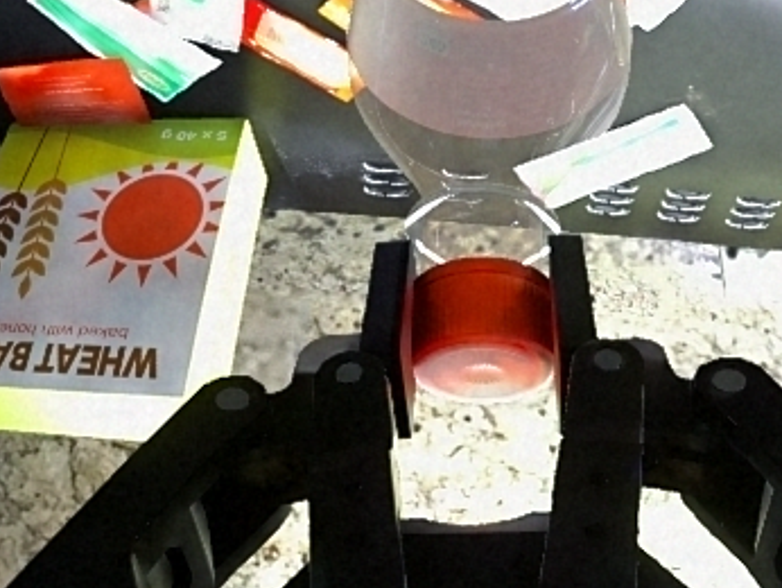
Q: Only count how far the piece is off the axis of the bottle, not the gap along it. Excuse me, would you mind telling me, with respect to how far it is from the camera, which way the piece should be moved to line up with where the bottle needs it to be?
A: Farther from the camera

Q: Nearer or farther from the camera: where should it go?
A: farther
